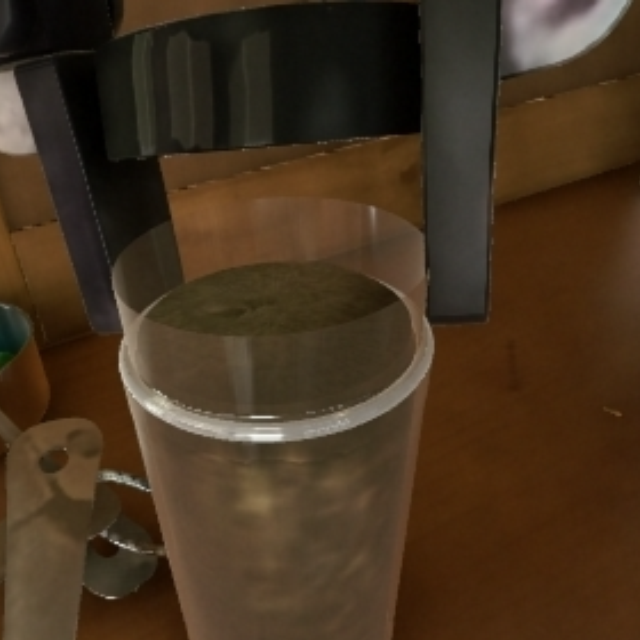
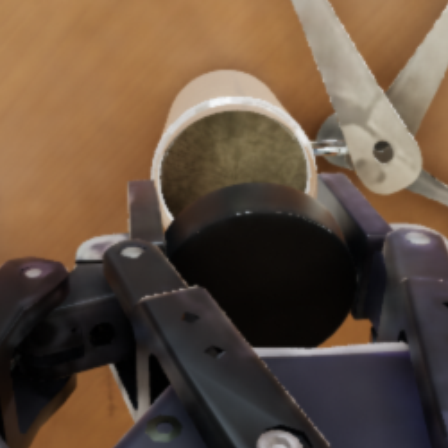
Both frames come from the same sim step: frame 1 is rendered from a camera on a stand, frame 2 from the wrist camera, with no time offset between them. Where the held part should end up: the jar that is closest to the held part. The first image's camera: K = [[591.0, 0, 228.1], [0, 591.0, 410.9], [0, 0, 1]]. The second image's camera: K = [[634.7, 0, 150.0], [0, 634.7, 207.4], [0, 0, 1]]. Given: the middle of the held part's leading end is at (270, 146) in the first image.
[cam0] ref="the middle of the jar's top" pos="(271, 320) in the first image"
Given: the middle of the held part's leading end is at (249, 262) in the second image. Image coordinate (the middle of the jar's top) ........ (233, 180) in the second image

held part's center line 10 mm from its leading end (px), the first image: (266, 63)
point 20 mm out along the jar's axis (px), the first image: (262, 171)
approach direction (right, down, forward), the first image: [0.10, 0.78, 0.62]
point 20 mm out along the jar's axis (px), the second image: (237, 203)
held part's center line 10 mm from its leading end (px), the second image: (255, 289)
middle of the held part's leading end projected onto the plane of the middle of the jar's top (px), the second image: (245, 236)
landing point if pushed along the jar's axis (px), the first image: (276, 269)
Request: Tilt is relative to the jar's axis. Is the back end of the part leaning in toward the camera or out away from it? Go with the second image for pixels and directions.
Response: away
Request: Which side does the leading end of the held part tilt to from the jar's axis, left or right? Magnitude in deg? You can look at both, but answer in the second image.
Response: left, 1°
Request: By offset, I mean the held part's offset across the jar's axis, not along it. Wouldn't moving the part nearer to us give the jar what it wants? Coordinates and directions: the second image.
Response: Yes
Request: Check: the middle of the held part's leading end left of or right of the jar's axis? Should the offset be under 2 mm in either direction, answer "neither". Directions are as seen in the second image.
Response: neither
